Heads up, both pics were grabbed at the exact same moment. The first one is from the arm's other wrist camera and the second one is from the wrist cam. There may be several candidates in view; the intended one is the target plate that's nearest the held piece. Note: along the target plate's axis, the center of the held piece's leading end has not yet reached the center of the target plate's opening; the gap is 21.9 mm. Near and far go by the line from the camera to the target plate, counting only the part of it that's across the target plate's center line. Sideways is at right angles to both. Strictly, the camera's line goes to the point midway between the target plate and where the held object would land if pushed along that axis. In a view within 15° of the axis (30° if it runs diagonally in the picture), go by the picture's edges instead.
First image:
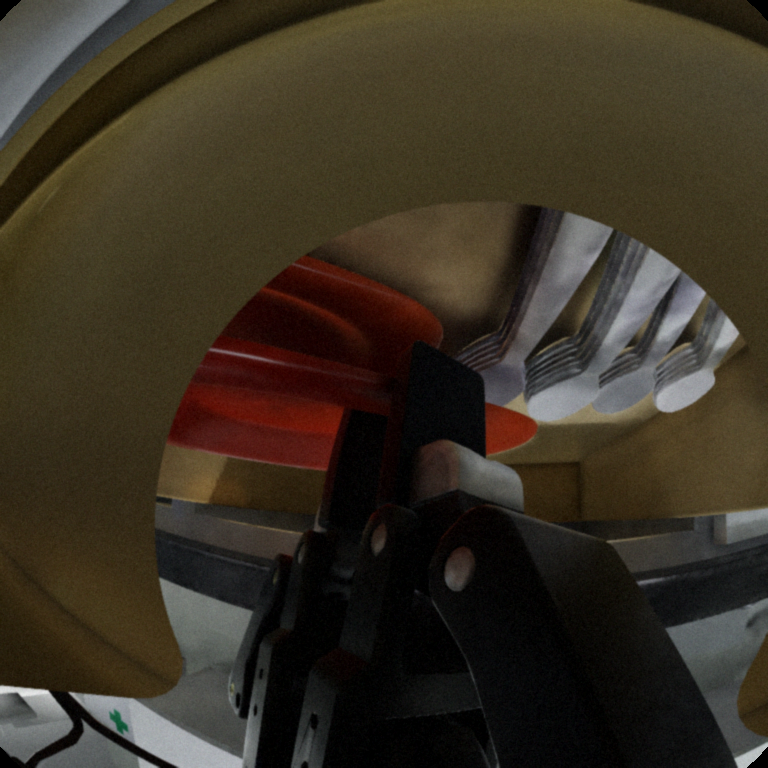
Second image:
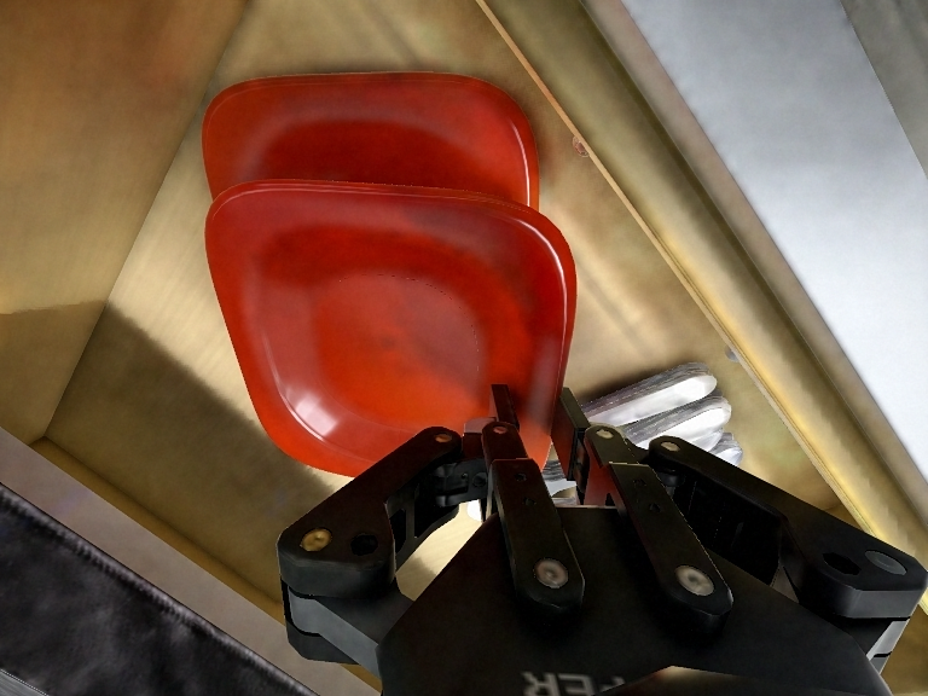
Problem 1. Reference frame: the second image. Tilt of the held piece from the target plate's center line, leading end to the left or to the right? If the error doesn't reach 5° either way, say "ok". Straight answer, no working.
ok
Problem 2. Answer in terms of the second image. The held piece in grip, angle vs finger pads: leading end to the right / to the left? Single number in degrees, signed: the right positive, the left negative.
10.9
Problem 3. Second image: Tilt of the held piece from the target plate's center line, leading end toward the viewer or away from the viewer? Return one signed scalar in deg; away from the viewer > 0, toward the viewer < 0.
-0.5
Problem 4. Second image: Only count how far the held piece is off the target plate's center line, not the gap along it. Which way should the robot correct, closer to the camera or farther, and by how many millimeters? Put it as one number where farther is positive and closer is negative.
-8 mm
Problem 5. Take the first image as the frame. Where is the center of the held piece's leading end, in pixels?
[293, 407]
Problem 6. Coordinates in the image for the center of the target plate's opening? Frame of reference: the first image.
[224, 356]
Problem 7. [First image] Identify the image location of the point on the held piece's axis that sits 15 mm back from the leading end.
[289, 443]
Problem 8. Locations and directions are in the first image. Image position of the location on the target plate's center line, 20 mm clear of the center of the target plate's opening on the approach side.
[215, 398]
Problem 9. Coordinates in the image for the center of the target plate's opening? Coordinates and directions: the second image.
[366, 272]
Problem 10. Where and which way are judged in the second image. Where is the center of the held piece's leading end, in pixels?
[395, 354]
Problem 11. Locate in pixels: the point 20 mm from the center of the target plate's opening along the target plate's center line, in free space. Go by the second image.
[347, 286]
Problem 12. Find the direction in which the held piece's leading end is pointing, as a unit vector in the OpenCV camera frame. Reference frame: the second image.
[0.20, -0.50, 0.84]
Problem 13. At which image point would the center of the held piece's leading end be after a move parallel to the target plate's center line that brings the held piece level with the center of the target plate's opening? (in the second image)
[411, 333]
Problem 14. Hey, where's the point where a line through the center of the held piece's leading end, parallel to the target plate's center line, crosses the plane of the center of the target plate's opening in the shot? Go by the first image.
[301, 357]
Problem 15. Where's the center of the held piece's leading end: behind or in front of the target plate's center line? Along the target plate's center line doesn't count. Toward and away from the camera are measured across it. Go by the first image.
In front
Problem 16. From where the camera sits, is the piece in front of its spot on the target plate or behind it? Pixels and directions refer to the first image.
in front
